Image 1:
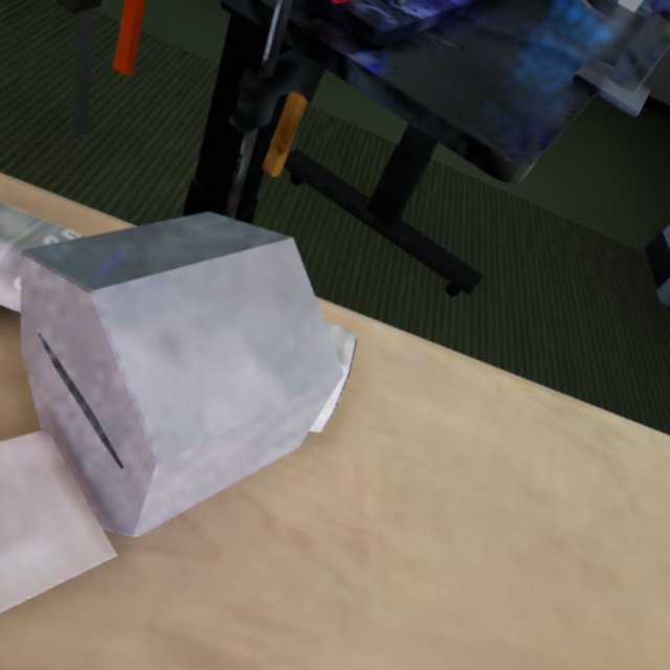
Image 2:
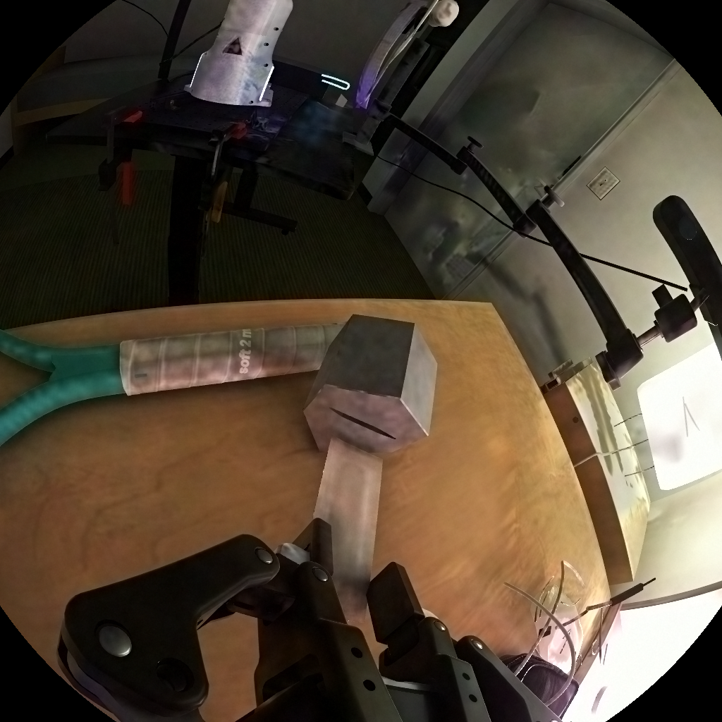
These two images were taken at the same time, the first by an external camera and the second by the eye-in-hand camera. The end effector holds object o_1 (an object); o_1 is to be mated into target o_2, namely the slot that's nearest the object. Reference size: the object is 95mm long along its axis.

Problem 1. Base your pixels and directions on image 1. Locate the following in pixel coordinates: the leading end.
x=80, y=490
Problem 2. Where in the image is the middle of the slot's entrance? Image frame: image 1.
x=77, y=396
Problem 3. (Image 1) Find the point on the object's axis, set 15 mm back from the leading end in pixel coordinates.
x=16, y=514
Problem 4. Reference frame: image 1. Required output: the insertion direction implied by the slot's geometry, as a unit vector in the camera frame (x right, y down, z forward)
[0.71, -0.30, 0.64]
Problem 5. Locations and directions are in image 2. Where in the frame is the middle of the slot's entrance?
x=363, y=424
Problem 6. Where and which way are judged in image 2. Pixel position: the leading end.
x=357, y=447
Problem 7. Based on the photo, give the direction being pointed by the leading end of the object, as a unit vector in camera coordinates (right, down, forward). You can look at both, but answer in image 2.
[0.12, -0.62, 0.78]
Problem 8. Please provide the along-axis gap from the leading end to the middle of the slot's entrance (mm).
2.5 mm
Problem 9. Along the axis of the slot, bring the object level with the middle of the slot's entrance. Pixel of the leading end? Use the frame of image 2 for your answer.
x=359, y=444
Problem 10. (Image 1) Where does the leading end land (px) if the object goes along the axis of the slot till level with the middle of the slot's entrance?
x=91, y=485
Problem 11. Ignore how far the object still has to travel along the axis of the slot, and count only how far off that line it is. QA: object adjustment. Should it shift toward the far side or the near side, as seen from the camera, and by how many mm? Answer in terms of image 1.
Near side, 17.2 mm
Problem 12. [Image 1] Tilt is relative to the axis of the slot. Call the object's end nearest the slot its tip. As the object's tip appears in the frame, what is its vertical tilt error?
Tip tilted down
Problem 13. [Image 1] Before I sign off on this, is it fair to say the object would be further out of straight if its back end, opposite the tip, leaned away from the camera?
No
